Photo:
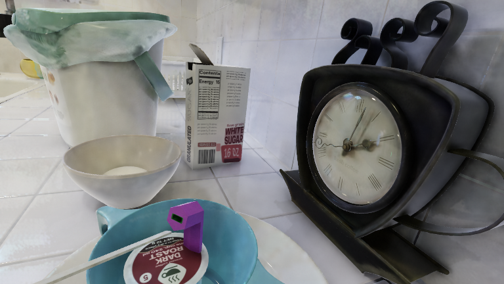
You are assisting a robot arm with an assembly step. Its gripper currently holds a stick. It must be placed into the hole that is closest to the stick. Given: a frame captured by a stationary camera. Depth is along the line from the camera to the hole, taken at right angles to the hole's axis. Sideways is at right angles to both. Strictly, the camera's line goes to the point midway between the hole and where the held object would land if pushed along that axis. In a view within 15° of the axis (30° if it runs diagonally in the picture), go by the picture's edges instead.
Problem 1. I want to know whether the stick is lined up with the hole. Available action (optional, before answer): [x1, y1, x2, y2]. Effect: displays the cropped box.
[100, 180, 200, 280]
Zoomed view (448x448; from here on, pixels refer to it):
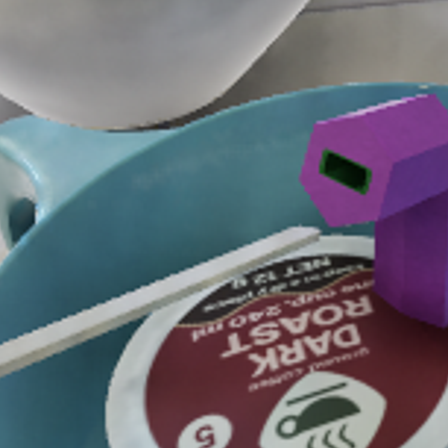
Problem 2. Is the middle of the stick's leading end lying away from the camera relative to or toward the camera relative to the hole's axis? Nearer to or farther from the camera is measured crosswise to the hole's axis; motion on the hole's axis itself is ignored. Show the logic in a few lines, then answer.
Leading end at (309, 232), hole at (345, 171)
Gap along the axis ≈ 0.5 mm
Pushed straight in, it lands at (312, 231)
Its miss has a component of 49.0 px away from the camera
Scale that way ≈ 6.4 px/mm
Offset = 49.0 / 6.4 = 7.7 mm
Final answer: Away
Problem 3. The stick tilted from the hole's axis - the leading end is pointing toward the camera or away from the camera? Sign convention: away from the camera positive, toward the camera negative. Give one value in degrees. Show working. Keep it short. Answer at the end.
If it were straight, the stick would be seen about 42° from end-on
It's seen about 47° from end-on
Its back end leans 47 - 42 = 5° away from the camera, so its leading end points toward the camera
Final answer: -5
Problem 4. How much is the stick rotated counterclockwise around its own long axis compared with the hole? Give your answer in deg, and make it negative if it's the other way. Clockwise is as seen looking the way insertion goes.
19
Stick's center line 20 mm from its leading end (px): (175, 287)
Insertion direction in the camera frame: [0.36, 0.07, 0.93]
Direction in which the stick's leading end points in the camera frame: [0.43, 0.04, 0.90]
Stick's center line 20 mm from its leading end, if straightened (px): (185, 285)
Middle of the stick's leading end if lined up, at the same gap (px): (342, 172)
